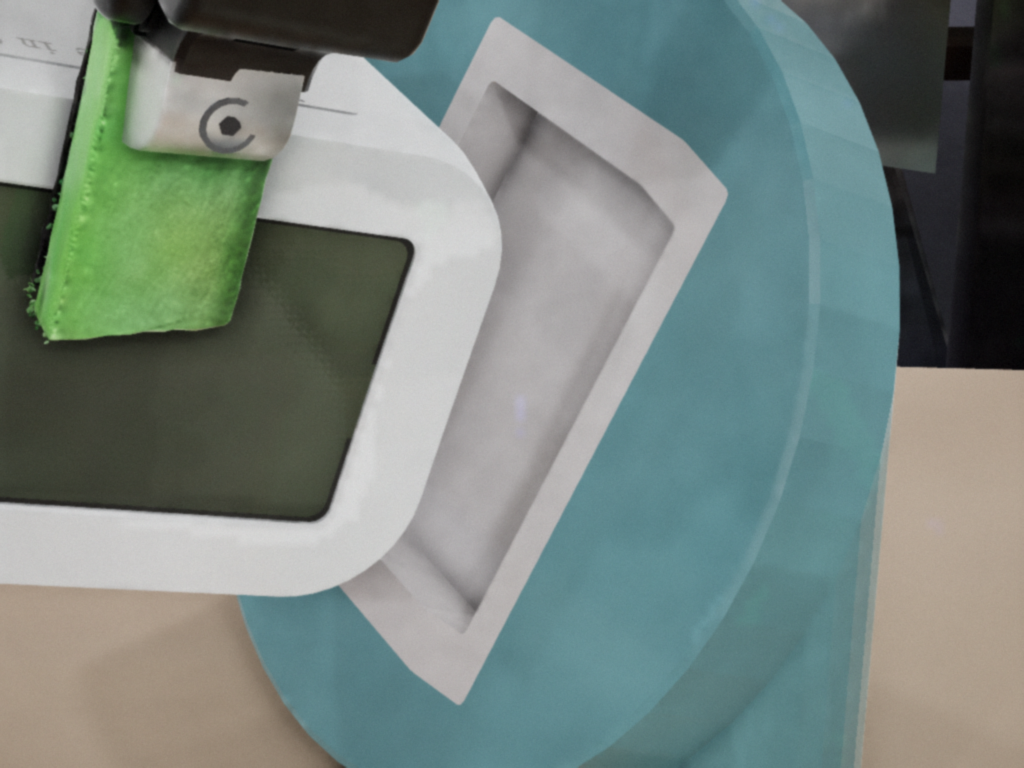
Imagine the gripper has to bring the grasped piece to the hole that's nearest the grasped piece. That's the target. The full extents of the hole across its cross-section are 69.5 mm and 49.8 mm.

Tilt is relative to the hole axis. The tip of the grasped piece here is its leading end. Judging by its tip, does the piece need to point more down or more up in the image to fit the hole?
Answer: down
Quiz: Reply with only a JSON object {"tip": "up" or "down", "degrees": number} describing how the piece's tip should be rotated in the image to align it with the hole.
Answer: {"tip": "down", "degrees": 7}
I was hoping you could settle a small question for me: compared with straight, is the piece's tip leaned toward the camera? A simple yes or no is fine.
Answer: Yes
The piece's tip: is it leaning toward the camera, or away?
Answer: toward
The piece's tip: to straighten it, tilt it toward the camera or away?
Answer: Away, by 10°.
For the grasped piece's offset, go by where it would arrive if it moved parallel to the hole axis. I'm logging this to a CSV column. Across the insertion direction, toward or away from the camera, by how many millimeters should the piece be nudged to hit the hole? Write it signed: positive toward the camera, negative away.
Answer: 1
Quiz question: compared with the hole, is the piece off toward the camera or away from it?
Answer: Away from it
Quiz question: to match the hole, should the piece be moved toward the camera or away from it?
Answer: Toward it
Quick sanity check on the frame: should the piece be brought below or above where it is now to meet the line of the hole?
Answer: Below
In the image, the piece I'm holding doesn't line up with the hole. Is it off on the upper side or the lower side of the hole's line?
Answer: upper
